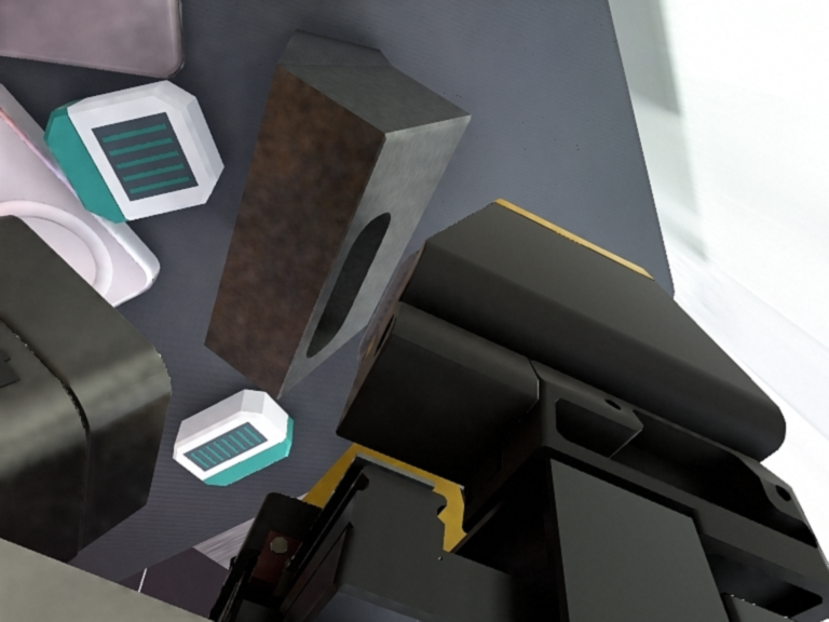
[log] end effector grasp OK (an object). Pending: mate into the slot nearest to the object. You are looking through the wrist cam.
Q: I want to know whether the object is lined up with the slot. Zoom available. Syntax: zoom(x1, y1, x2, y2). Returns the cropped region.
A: zoom(260, 160, 530, 430)
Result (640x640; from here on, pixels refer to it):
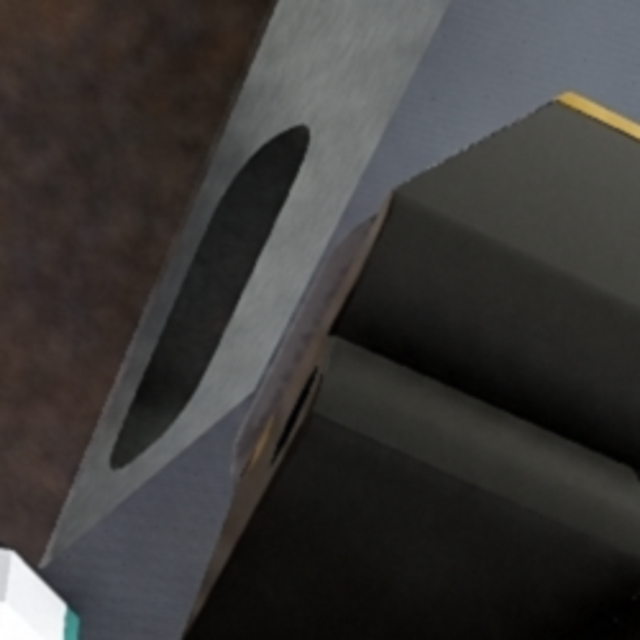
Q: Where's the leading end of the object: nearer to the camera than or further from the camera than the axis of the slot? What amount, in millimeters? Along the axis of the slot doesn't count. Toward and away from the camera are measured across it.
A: 1.9 mm nearer
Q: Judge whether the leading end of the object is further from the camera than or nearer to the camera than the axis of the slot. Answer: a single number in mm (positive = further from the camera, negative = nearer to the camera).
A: -1.9
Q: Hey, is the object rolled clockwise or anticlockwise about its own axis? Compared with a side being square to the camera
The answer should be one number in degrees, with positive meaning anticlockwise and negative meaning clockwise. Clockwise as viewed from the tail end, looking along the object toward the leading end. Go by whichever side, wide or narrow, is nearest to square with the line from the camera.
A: +36
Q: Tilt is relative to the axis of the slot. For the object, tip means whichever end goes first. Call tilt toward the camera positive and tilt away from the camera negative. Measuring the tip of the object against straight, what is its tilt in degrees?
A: -2°
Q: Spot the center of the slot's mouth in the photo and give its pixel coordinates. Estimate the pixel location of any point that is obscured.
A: [206, 308]
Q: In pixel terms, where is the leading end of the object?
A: [293, 336]
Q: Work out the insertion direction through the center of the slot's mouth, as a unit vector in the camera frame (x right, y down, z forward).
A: [-0.81, -0.57, 0.14]
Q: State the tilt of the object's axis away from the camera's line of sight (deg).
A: 77
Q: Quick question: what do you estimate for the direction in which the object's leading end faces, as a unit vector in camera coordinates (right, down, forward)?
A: [-0.80, -0.58, 0.17]
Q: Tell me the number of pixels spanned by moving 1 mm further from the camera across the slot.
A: 2.1
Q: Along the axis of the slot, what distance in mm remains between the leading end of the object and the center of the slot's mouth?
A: 11.9 mm
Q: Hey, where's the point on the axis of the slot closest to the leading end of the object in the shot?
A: [280, 360]
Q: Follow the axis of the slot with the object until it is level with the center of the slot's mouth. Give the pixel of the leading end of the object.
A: [218, 284]
